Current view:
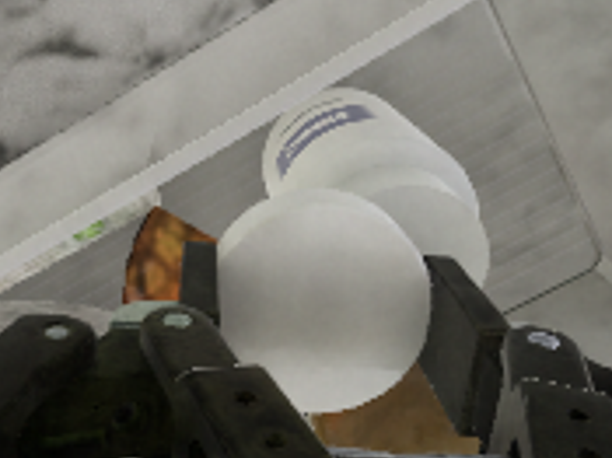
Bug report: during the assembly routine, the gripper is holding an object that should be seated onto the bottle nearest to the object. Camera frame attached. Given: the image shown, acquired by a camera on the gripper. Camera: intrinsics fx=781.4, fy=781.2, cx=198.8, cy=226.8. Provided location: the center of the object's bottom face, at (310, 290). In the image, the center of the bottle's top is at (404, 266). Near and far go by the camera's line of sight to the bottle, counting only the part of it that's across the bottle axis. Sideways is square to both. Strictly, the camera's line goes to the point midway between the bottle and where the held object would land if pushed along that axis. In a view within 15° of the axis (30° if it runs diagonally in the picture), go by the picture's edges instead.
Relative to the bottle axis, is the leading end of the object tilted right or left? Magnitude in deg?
left, 2°

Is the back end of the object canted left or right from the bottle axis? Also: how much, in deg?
right, 2°

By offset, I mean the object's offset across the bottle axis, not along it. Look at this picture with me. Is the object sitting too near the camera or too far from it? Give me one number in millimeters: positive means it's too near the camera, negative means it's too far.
+11.8 mm

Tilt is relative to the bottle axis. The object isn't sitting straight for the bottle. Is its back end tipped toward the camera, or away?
Toward

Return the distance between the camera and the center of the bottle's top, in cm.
19.3 cm

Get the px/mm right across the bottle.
4.3

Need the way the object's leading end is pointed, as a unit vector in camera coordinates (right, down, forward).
[-0.01, -0.28, 0.96]

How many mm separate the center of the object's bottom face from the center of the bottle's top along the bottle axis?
14.3 mm

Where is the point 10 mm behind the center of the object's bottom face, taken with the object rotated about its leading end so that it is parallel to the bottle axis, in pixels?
(317, 311)

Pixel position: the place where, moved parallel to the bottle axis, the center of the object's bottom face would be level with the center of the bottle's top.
(302, 265)

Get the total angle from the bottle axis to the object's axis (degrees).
4°
